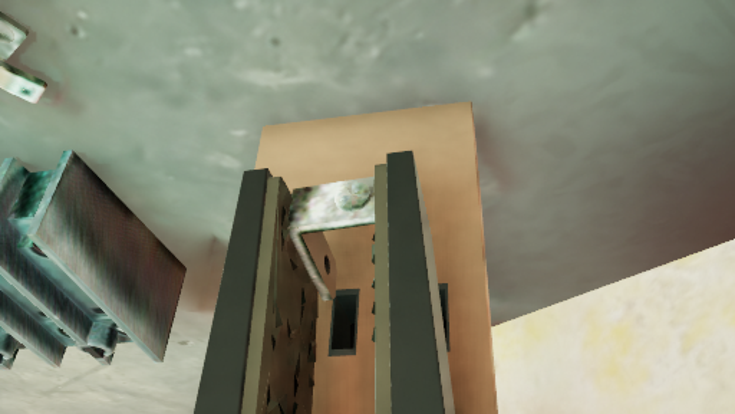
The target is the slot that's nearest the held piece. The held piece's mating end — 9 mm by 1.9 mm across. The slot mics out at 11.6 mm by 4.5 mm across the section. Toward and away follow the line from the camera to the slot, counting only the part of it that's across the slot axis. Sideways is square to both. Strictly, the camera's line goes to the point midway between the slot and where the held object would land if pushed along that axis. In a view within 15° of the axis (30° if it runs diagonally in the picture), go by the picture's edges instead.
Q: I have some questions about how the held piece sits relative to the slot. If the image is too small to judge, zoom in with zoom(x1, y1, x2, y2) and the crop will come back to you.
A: zoom(250, 130, 480, 360)
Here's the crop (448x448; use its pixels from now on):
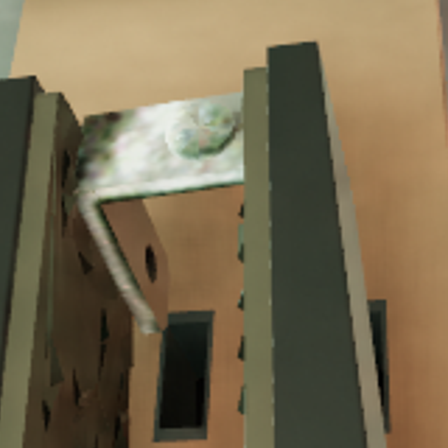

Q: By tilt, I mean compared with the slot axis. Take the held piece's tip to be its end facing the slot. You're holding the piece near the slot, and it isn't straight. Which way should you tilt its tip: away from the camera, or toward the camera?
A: away

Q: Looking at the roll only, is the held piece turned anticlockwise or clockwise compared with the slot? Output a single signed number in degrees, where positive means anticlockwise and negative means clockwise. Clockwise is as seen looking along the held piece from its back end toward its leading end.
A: 3.2

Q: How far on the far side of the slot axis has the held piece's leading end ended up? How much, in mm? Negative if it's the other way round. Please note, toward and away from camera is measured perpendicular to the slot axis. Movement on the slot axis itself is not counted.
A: 2.8

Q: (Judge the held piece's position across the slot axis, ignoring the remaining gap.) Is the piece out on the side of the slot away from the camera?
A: Yes

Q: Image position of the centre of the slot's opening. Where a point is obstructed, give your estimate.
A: [184, 373]

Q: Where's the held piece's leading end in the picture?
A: [159, 302]

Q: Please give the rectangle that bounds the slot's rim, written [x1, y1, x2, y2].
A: [158, 321, 209, 428]

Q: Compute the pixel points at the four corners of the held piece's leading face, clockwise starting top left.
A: [152, 267], [170, 264], [165, 340], [146, 342]

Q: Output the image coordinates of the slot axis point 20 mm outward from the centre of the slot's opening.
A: [129, 281]

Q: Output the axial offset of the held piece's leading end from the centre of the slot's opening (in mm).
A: 9.9 mm

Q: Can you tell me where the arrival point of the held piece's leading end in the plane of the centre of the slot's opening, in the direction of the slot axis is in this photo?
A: [183, 346]
